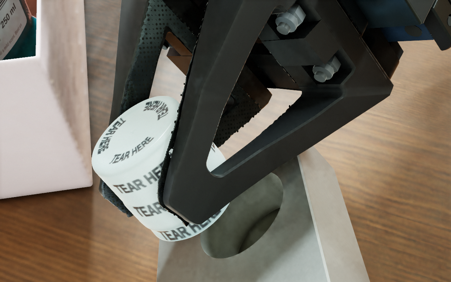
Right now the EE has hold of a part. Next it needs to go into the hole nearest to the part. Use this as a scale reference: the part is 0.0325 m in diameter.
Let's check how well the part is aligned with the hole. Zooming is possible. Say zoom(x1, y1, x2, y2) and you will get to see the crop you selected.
zoom(50, 12, 320, 282)
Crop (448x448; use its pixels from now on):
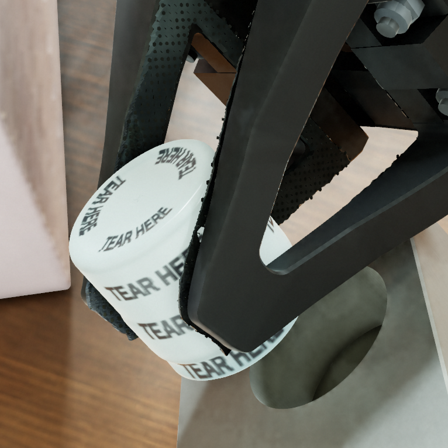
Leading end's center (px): (239, 315)
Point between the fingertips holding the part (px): (154, 337)
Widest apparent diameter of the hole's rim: 174 px
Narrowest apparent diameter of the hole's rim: 97 px
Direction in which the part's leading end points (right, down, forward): [0.52, 0.67, 0.53]
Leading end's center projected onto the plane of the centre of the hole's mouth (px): (287, 357)

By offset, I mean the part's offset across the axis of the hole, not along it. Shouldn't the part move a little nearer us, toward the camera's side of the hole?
Yes

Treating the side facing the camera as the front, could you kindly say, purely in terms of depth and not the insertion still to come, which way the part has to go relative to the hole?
Toward the front

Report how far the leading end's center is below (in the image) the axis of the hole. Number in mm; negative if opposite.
7.2

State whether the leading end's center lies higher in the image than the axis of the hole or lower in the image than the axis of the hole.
Lower

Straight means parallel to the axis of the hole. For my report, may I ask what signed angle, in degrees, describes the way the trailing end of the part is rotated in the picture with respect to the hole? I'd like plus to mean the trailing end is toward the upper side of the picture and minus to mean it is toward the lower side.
+6°

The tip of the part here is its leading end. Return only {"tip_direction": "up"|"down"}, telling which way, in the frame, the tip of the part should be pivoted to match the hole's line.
{"tip_direction": "up"}

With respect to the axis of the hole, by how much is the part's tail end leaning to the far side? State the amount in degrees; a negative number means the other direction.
-5

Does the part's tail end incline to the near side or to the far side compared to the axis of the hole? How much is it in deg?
Near side, 5°
